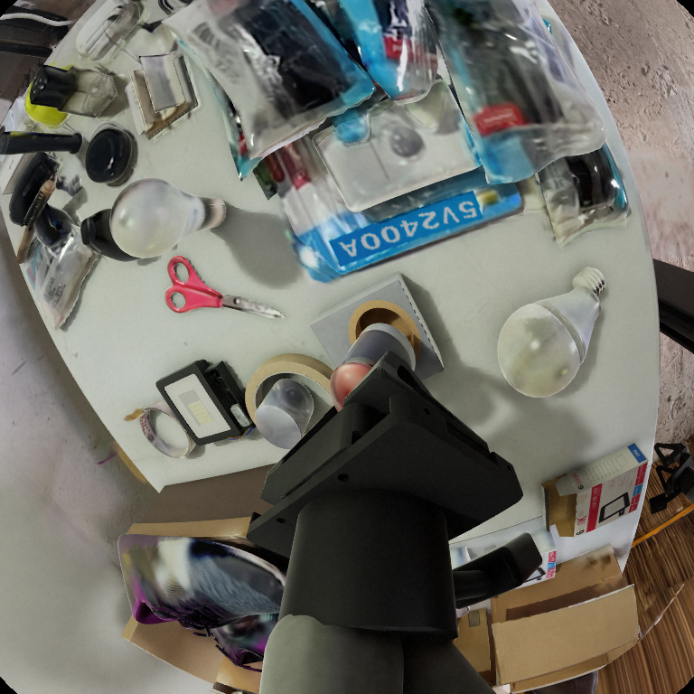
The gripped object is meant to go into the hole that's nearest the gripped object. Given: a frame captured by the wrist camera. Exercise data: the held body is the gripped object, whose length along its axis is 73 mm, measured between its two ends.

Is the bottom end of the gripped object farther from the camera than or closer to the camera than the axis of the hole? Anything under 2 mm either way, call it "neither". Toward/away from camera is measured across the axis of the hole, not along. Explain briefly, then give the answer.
Leading end at (386, 354), hole at (384, 339)
Gap along the axis ≈ 12.9 mm
Pushed straight in, it lands at (387, 347)
Its miss has a component of 8.3 px farther from the camera
Scale that way ≈ 1.22 px/mm
Offset = 8.3 / 1.22 = 6.8 mm
So: Farther
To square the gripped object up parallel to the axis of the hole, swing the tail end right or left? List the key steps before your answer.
Leading end at (386, 354)
10 mm back along its center line: (383, 360)
If it were straight, that would be at (386, 360)
The difference has a component of 2.2 px left
At about 1.44 px/mm, that's 2.2 / 1.44 = 1.5 mm
Its tail end leans asin(1.5 / 10) = 9° that way, so its leading end points right
So: Right
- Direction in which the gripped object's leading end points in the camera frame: [0.29, -0.34, 0.90]
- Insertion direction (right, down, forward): [0.14, -0.40, 0.91]
